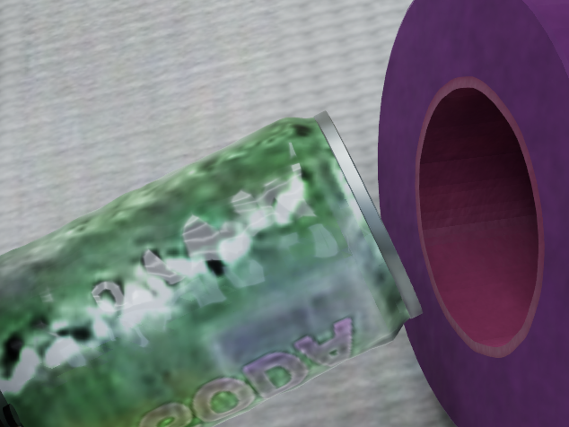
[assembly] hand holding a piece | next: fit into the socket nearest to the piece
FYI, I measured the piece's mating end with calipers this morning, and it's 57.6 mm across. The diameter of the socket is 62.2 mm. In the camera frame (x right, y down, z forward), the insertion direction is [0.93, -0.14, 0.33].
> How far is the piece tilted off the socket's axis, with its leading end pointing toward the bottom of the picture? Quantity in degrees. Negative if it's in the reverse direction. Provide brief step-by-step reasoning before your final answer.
Leading end at (374, 212)
50 mm back along its center line: (179, 305)
If it were straight, that would be at (164, 239)
The difference has a component of 69.0 px toward the bottom of the picture
At about 4.44 px/mm, that's 69.0 / 4.44 = 15.5 mm
Its back end leans asin(15.5 / 50) = 18° that way, so its leading end points toward the top of the picture
Answer: -18
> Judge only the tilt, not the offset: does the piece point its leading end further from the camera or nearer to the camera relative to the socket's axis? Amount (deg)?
Nearer, 20 deg
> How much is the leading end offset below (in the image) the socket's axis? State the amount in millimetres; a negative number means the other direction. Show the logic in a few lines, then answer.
Leading end at (374, 212), socket at (473, 218)
Gap along the axis ≈ 26.0 mm
Pushed straight in, it lands at (475, 198)
Its miss has a component of 19.2 px toward the top of the picture
Scale that way ≈ 4.22 px/mm
Offset = 19.2 / 4.22 = 4.5 mm
Answer: -4.5
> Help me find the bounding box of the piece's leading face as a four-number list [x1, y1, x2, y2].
[325, 110, 423, 313]
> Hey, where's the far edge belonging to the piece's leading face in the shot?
(366, 202)
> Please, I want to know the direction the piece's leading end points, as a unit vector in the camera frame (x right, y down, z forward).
[0.90, -0.43, -0.04]
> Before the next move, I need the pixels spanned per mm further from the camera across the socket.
1.8
